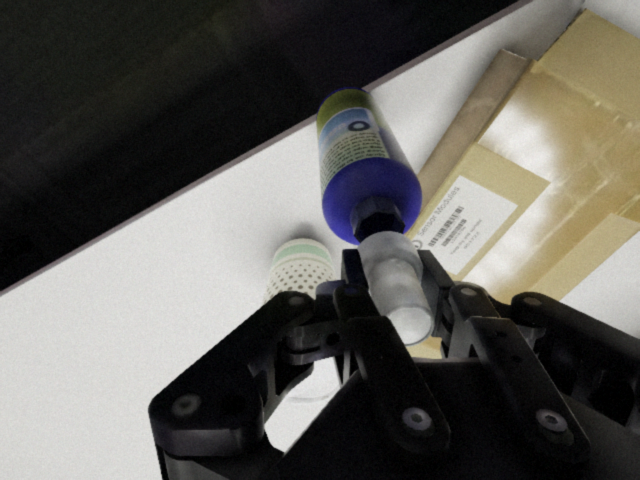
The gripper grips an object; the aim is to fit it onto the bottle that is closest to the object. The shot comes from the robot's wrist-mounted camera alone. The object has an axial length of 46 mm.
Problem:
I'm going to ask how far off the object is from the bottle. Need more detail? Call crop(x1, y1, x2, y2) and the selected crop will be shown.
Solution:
crop(260, 120, 510, 370)
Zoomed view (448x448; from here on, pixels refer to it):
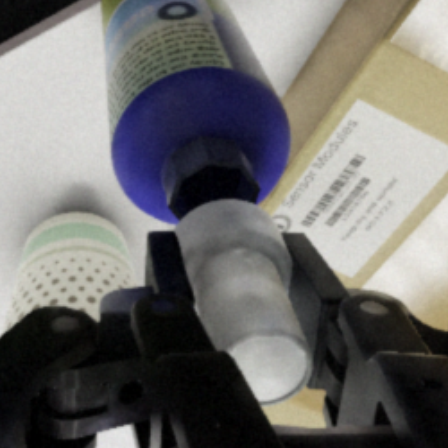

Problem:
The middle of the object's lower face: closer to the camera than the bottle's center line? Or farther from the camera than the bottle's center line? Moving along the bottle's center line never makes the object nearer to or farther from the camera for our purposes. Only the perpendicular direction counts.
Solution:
farther

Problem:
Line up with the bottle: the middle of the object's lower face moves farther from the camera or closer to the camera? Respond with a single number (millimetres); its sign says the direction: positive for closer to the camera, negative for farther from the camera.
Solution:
10

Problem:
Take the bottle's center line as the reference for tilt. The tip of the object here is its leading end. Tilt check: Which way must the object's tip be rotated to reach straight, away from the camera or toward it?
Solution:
The tip must be rotated 8° toward the camera.

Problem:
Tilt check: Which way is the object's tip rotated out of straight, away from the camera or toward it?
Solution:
The tip is rotated 8° away from the camera.
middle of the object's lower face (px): [223, 249]
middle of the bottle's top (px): [214, 198]
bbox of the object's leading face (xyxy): [167, 198, 281, 297]
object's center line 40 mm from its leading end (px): [258, 352]
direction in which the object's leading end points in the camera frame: [-0.02, -0.46, 0.89]
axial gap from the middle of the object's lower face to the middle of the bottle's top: 9 mm
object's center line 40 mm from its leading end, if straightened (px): [259, 373]
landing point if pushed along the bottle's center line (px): [217, 228]
